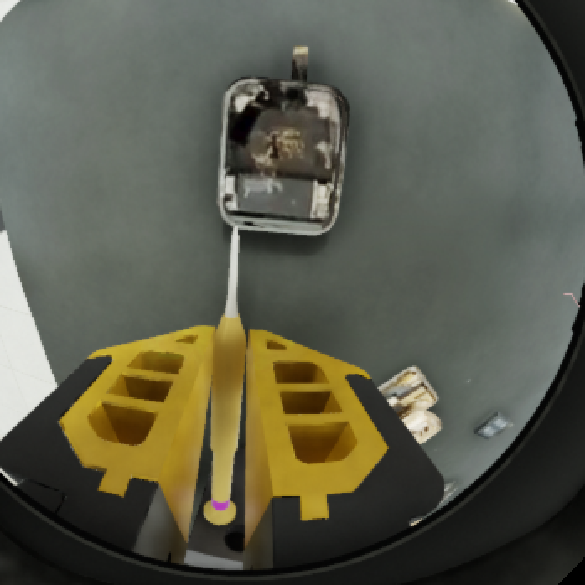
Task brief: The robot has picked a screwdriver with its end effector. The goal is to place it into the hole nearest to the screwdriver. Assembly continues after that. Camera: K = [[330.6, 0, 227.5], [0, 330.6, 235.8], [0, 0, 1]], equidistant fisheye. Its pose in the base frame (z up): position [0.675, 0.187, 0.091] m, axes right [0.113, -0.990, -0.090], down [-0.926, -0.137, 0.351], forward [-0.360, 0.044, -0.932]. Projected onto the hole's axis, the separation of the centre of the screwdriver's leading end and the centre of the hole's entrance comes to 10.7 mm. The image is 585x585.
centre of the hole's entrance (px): (240,538)
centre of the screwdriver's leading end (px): (219,513)
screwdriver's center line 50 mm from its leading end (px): (224,444)
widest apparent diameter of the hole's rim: 34 px
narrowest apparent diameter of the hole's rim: 28 px
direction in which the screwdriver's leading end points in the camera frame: [-0.04, 0.98, 0.19]
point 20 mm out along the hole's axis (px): (247,525)
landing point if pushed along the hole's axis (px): (217,520)
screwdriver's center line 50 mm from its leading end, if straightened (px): (234,464)
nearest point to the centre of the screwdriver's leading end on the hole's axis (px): (244,531)
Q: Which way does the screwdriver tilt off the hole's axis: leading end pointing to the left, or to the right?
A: right
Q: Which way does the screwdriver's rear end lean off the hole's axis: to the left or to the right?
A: left
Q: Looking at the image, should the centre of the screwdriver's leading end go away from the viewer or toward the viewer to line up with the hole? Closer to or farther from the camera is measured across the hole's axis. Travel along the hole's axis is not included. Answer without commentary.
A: toward
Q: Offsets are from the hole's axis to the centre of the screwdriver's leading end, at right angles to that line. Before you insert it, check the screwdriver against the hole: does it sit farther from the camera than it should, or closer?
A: Farther
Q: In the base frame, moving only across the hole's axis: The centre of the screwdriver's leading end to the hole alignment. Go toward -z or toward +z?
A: +z
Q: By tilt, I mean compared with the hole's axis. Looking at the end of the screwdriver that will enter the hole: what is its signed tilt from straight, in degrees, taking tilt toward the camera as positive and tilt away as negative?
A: 9°
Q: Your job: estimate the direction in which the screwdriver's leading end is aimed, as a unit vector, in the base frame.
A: [-0.98, -0.08, 0.17]
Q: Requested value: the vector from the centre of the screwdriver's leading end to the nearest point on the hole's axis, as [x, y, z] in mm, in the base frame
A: [0.0, -11.4, 8.2]
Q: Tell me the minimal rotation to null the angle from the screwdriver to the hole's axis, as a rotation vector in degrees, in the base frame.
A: [0, -10, -5]
